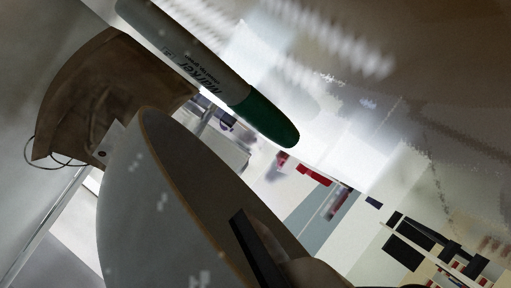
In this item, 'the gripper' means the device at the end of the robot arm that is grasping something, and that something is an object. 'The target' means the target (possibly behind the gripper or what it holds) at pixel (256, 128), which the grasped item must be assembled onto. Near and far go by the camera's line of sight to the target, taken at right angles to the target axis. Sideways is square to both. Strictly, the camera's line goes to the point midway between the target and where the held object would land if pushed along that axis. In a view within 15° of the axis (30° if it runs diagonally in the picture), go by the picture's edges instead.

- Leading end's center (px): [243, 199]
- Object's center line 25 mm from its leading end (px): [216, 227]
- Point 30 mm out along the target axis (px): [229, 165]
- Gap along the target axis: 41.5 mm
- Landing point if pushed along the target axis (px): [282, 147]
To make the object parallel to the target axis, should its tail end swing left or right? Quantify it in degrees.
7.8° right
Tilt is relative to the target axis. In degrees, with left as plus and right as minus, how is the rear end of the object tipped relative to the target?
+7.8°
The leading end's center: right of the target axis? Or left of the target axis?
Right
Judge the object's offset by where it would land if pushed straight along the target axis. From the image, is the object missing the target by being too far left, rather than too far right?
No
